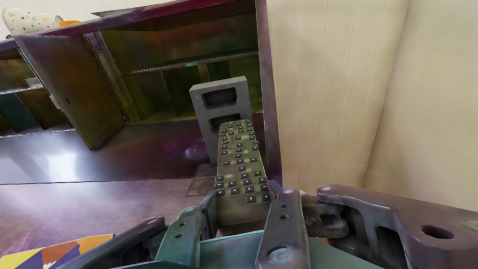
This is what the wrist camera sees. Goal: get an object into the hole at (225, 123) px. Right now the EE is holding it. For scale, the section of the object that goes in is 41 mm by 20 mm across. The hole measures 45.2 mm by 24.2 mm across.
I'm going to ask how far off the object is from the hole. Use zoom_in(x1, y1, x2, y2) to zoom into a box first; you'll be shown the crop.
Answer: zoom_in(170, 80, 310, 220)
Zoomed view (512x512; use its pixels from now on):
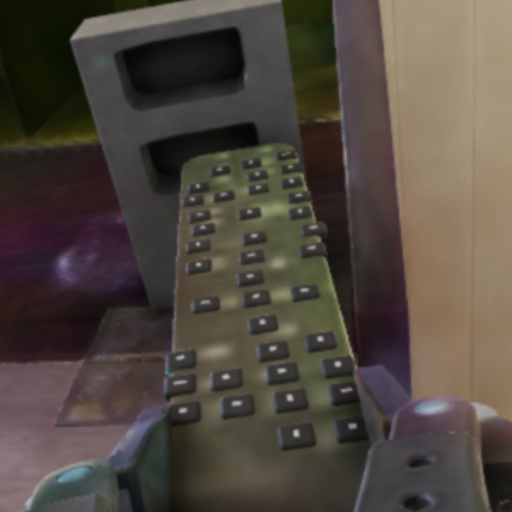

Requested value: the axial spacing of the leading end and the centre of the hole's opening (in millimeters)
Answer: 12

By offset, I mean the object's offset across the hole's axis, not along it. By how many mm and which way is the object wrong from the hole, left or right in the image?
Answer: 14 mm right

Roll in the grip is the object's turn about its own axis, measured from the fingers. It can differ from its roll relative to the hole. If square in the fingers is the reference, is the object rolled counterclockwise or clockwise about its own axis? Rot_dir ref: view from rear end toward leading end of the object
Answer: clockwise

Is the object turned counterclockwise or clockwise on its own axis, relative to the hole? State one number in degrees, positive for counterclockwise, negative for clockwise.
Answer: -0.7

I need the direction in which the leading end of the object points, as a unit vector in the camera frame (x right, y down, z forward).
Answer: [-0.07, -0.52, 0.85]

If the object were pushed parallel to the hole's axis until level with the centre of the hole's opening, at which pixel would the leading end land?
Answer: [239, 155]

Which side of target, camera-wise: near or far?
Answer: Near.

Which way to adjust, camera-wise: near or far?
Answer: Far.

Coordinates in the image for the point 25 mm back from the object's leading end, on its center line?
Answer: [244, 205]

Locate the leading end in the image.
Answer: [241, 169]

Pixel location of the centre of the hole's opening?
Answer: [202, 160]

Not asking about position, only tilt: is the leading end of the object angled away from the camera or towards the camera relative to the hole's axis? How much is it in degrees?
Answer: 3.2° towards
